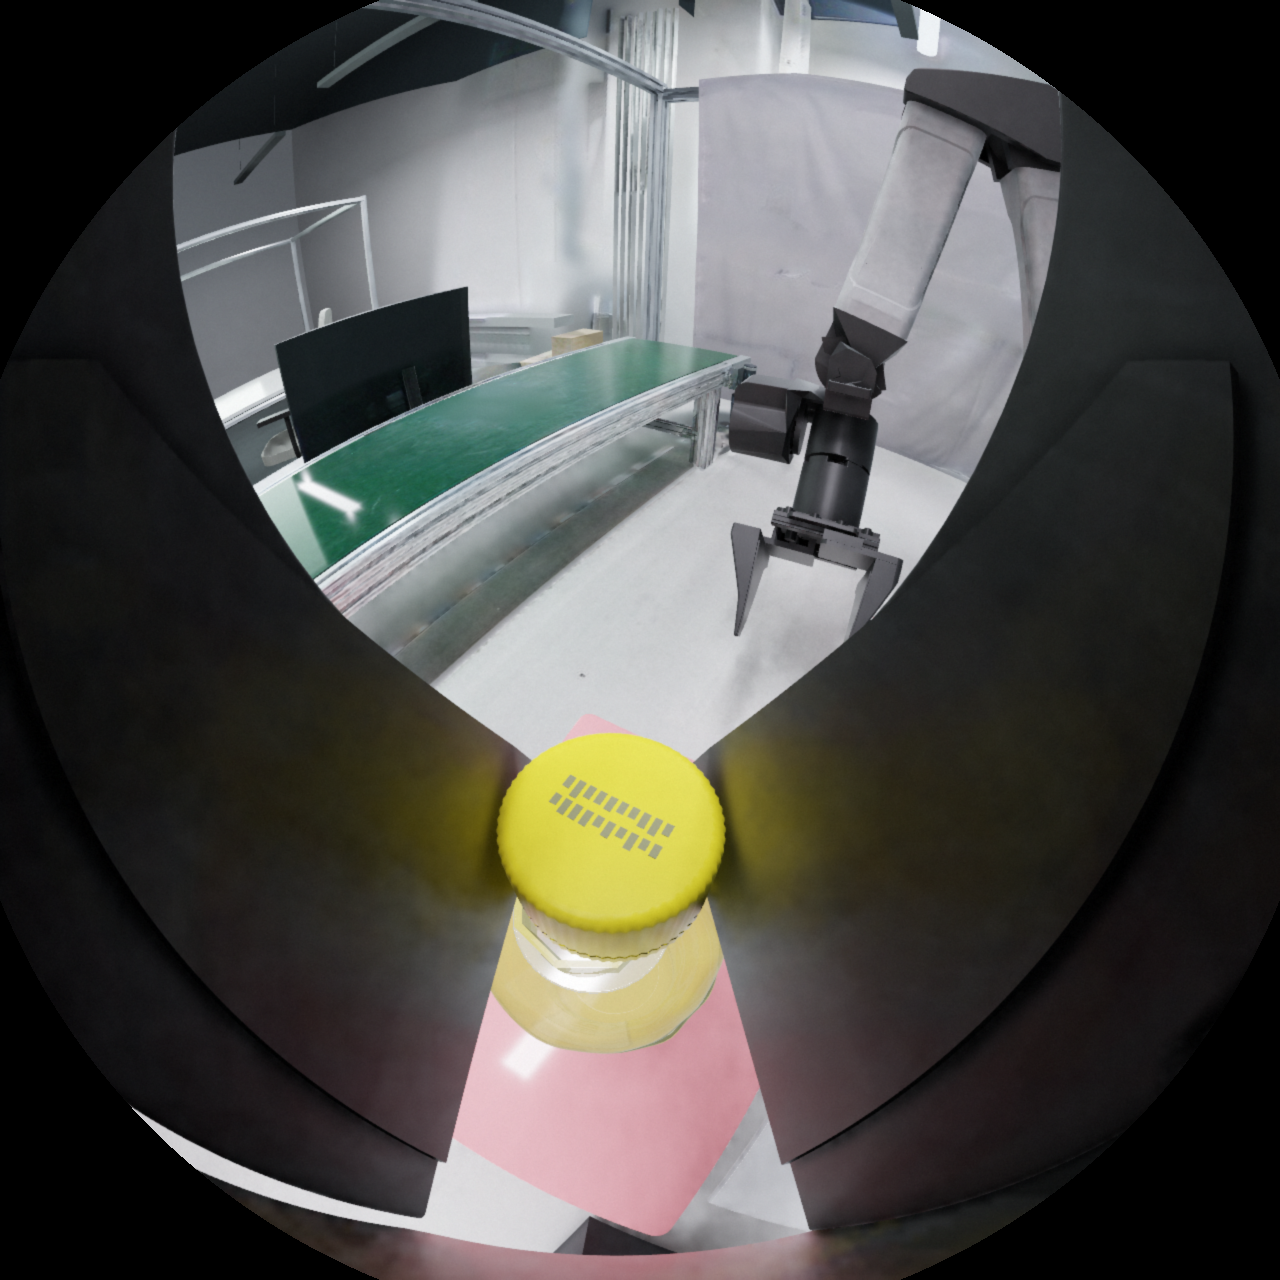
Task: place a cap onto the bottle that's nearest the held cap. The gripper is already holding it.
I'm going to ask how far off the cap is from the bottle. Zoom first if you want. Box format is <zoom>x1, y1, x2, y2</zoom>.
<zoom>430, 720, 810, 1100</zoom>
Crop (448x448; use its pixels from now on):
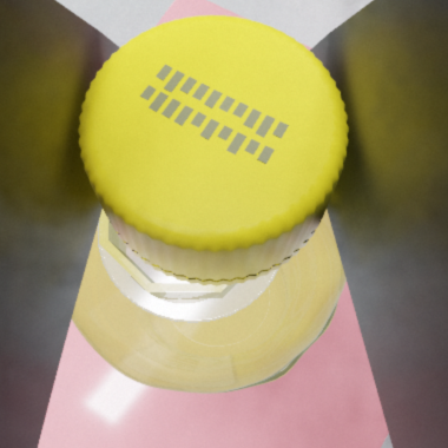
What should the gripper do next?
Tilt the cap's rear end 6.2° down in the image, pivoting on its lower end. Move the cap 5 mm left and 4 mm down in the image. Then slide it straight on.
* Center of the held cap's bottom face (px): (214, 178)
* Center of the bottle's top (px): (182, 212)
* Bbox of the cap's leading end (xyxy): [103, 85, 327, 286]
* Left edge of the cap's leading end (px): (103, 172)
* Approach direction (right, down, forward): [-0.03, 0.69, 0.73]
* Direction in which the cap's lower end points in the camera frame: [-0.04, 0.76, 0.65]
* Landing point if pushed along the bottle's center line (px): (215, 186)
